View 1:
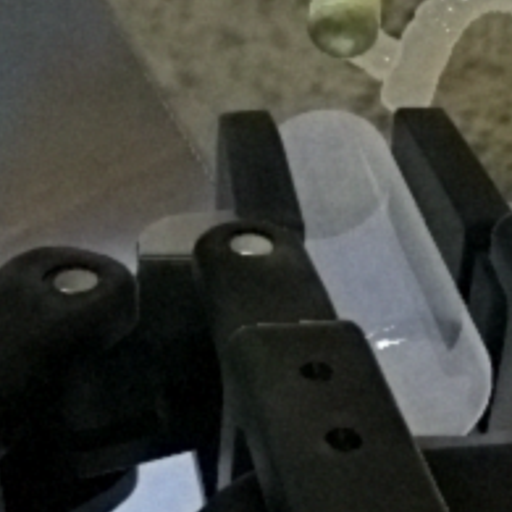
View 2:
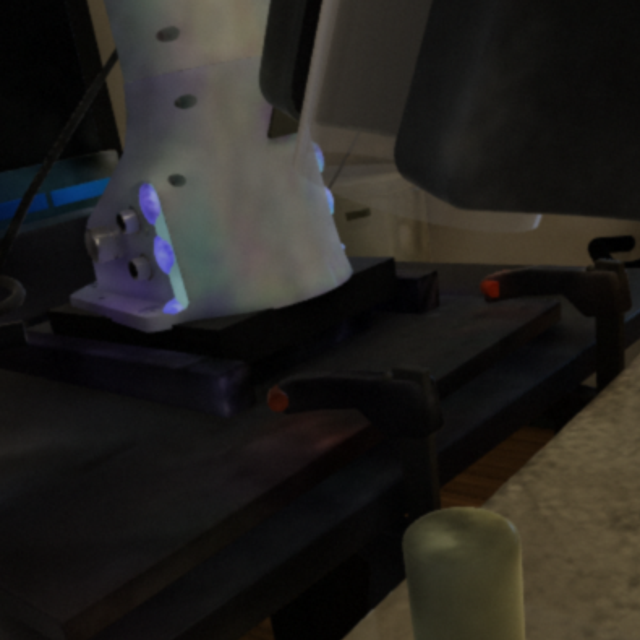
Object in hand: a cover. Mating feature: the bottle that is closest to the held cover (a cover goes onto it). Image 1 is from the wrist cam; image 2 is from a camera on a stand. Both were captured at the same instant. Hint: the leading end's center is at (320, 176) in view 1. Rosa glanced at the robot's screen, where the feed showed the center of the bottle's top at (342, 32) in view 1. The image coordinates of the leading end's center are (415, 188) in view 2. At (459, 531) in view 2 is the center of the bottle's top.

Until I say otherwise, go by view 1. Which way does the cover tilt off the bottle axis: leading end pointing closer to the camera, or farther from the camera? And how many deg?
Farther, 17 degrees

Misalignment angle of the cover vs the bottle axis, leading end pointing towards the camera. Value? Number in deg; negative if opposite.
-17

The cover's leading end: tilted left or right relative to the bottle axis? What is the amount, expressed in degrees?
Left, 14 degrees

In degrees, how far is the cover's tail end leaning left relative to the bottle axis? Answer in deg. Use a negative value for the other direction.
-14

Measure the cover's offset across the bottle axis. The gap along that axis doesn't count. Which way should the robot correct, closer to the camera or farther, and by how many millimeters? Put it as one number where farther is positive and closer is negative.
-1.7 mm

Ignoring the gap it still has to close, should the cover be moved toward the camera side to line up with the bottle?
Yes

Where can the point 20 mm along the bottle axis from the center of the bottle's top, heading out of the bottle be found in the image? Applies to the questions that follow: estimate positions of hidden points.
(331, 106)

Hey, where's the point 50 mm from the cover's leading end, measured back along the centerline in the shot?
(397, 374)

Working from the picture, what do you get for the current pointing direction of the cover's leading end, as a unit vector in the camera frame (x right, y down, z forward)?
[-0.02, -0.37, 0.93]

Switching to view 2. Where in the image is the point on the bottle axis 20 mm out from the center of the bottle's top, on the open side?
(445, 347)

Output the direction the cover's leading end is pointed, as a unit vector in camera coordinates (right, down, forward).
[-0.19, 0.82, 0.54]

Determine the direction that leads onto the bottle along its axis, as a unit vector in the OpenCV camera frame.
[0.16, 0.89, 0.42]

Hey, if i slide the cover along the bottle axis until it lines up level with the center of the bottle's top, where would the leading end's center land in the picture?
(445, 537)

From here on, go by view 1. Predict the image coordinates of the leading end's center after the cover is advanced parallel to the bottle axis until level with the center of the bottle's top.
(342, 41)
